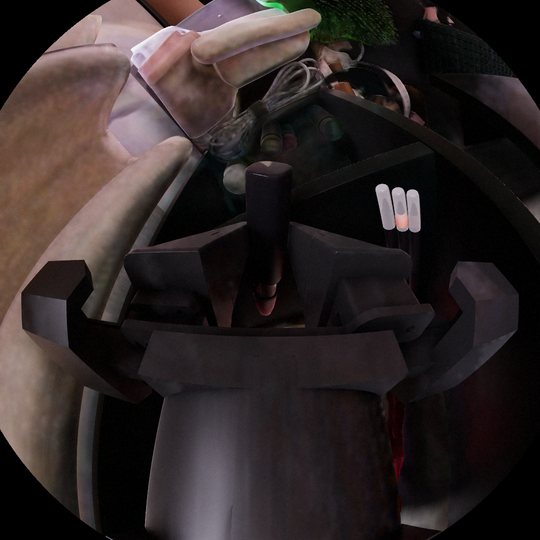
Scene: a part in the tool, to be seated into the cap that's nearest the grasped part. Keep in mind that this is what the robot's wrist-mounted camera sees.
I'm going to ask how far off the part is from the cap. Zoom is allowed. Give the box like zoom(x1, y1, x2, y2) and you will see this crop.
zoom(230, 220, 330, 320)
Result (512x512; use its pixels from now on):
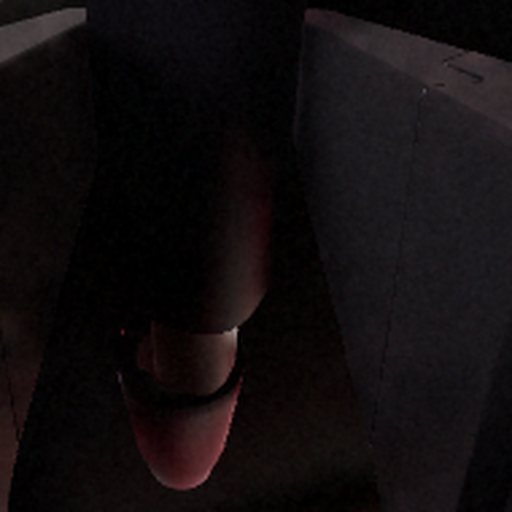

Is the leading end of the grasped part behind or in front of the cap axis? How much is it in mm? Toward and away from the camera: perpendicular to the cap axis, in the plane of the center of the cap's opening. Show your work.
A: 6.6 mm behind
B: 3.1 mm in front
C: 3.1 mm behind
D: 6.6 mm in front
Leading end at (194, 366), cap at (180, 353)
Gap along the axis ≈ 1.3 mm
Pushed straight in, it lands at (194, 371)
Its miss has a component of 17.5 px toward the viewer
Scale that way ≈ 5.71 px/mm
Offset = 17.5 / 5.71 = 3.1 mm
So: B

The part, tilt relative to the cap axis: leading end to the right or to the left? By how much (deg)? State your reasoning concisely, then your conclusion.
Leading end at (194, 366)
50 mm back along its center line: (194, 93)
If it were straight, that would be at (202, 117)
The difference has a component of 8.0 px to the left
At about 9.02 px/mm, that's 8.0 / 9.02 = 0.9 mm
Its back end leans asin(0.9 / 50) = 1° that way, so its leading end points to the right
So: 1° right

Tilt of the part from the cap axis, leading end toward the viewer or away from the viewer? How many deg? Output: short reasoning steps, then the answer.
If it were straight, the part would be seen about 33° from end-on
It's seen about 37° from end-on
Its back end leans 37 - 33 = 4° away from the viewer, so its leading end points toward the viewer
So: 4° toward

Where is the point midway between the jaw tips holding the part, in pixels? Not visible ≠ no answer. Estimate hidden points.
(210, 37)

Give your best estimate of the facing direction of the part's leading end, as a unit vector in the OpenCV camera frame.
[-0.01, 0.68, 0.73]

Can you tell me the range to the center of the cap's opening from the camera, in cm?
16.3 cm

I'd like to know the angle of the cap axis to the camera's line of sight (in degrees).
34

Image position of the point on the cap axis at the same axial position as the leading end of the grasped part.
(180, 348)
